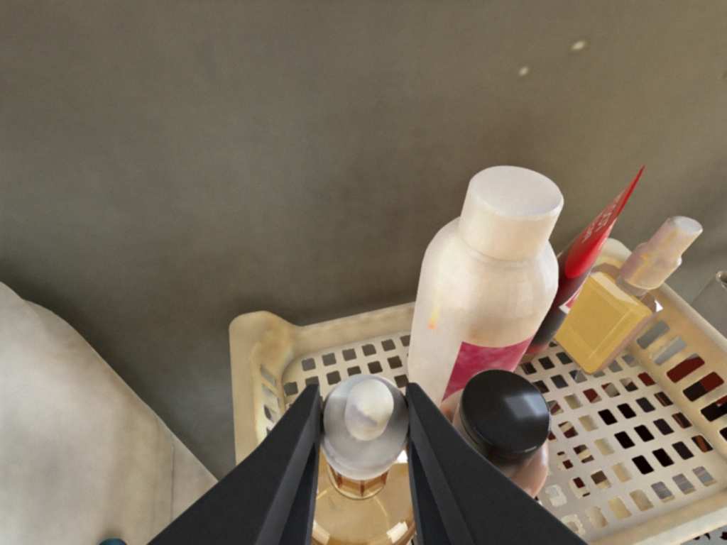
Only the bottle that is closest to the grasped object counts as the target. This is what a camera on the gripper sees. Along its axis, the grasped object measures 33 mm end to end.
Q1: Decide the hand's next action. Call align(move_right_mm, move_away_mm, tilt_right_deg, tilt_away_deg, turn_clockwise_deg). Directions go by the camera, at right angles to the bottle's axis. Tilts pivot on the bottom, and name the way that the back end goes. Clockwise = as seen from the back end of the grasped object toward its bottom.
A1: align(-0.5, -3.1, 0, 11, 0)
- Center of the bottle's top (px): [359, 447]
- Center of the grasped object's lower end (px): [361, 432]
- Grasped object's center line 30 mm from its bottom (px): [362, 407]
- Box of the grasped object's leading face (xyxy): [319, 390, 403, 479]
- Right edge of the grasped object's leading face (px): [403, 432]
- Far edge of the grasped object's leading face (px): [361, 390]
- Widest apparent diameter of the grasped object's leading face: 90 px
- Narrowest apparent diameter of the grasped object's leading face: 83 px
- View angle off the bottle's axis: 19°
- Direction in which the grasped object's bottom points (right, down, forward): [-0.01, 0.54, 0.84]
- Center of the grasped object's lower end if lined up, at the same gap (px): [359, 443]
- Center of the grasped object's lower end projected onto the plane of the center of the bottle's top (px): [361, 436]
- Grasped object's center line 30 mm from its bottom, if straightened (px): [362, 384]
